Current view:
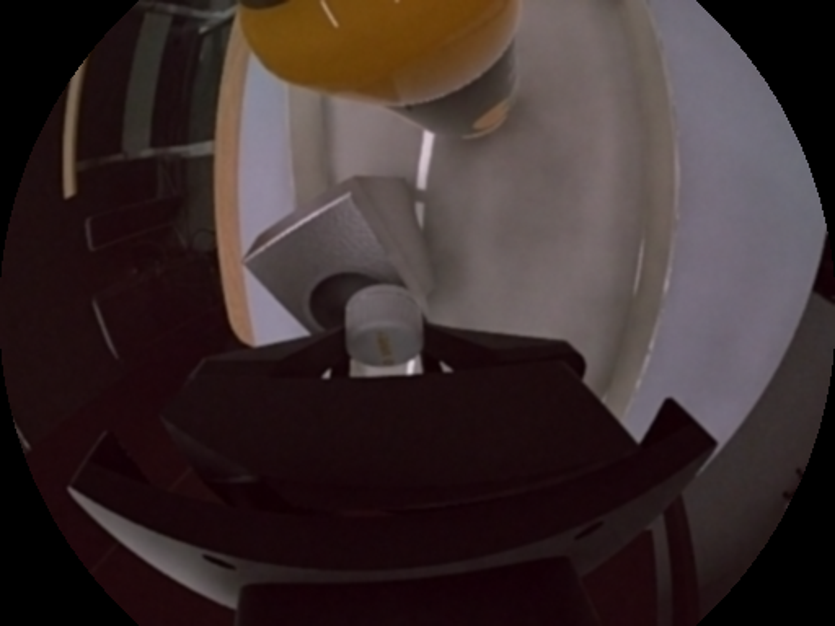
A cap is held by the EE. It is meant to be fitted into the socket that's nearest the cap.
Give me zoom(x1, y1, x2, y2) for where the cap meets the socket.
zoom(260, 200, 500, 440)
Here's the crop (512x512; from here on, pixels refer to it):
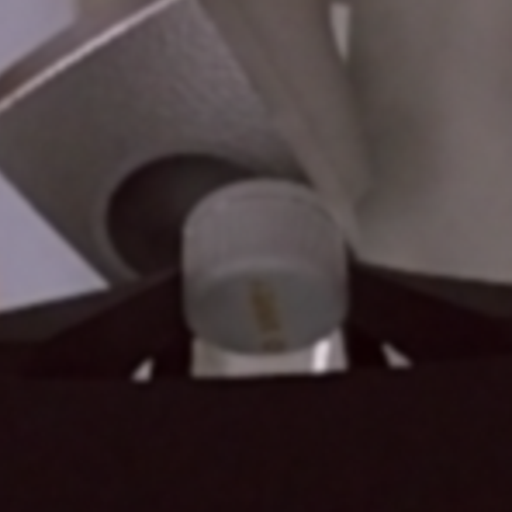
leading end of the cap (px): [262, 236]
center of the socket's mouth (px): [194, 228]
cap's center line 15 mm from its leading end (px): [265, 298]
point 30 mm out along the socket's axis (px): [189, 347]
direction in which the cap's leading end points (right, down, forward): [-0.11, -0.75, 0.65]
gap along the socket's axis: 3.4 mm
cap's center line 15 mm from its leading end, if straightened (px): [267, 292]
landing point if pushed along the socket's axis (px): [262, 224]

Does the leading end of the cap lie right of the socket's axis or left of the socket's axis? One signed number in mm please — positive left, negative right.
-13.8

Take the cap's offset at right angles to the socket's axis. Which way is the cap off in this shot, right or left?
It's off to the right.

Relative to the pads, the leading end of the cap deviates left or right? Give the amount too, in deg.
0°

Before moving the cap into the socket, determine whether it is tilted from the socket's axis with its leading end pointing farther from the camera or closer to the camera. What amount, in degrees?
closer, 7°
